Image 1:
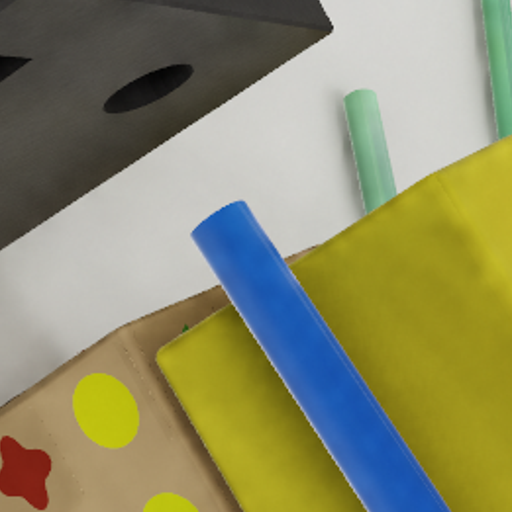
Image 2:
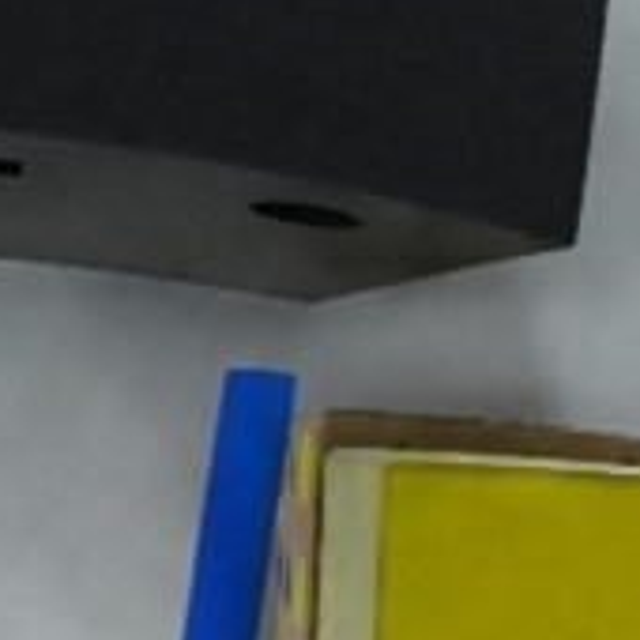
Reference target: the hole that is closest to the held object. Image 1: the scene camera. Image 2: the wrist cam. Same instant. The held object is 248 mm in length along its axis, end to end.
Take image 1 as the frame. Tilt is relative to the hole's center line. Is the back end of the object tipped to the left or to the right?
right
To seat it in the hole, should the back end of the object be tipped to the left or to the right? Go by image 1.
left
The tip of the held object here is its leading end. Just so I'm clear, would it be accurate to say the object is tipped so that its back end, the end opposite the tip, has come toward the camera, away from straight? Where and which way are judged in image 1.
Yes
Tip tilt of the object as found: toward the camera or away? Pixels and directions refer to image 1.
As found, the tip is tilted 4.8° away from the camera.
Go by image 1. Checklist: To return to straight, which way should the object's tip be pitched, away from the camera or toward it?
The tip should be pitched 4.8° toward the camera.
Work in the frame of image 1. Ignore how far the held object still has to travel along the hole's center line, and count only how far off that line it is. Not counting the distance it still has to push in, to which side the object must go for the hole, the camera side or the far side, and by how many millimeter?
To the far side, 3.1 mm.
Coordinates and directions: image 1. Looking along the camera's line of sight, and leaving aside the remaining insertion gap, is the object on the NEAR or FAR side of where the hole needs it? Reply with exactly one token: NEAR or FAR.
NEAR
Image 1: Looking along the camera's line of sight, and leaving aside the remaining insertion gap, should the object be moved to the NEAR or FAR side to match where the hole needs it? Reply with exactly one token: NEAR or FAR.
FAR
